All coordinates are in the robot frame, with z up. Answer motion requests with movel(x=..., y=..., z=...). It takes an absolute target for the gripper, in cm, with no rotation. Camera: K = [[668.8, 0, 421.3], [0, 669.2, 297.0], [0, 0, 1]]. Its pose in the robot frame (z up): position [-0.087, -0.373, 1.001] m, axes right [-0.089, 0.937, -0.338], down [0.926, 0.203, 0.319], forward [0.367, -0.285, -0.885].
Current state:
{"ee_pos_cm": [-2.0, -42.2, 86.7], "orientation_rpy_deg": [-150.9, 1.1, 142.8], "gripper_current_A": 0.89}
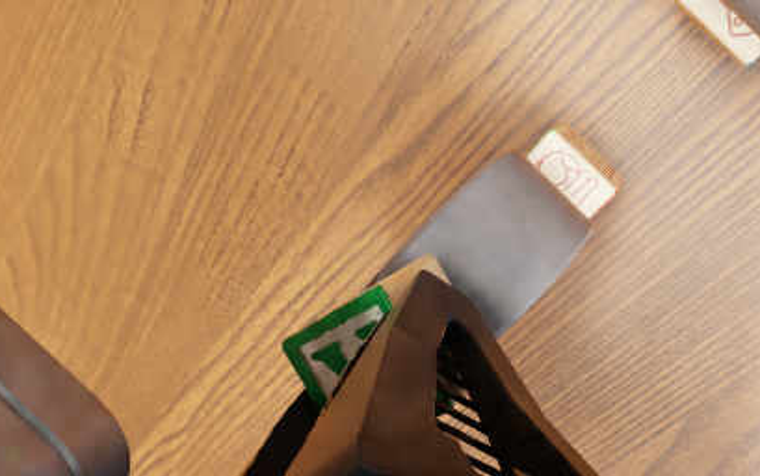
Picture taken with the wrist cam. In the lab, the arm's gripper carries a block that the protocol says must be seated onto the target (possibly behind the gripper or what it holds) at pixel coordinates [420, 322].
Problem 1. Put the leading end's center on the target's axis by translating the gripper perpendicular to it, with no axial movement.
movel(x=-2.1, y=-42.2, z=86.7)
